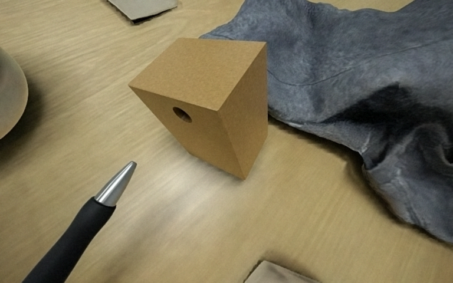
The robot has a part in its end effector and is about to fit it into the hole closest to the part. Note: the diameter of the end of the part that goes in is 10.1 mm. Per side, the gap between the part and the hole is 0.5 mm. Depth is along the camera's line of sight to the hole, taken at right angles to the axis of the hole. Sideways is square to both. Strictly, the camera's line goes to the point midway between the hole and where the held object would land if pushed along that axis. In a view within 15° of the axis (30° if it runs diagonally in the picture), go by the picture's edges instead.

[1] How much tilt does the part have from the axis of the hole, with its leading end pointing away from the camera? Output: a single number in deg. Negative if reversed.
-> -3
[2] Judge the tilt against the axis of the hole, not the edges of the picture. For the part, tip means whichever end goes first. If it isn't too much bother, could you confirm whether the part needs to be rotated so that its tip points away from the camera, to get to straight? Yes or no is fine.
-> Yes
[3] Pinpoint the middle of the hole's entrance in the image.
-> (182, 115)
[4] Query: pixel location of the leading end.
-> (134, 162)
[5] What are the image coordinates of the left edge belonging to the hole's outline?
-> (172, 107)
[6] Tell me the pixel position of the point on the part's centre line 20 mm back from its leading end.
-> (100, 207)
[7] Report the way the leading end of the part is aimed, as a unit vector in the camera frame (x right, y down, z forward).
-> [0.48, -0.83, 0.30]
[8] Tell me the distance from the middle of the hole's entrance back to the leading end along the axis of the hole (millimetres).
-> 29.3
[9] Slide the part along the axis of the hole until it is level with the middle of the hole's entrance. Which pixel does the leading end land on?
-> (177, 111)
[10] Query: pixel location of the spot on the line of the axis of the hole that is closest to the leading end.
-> (141, 166)
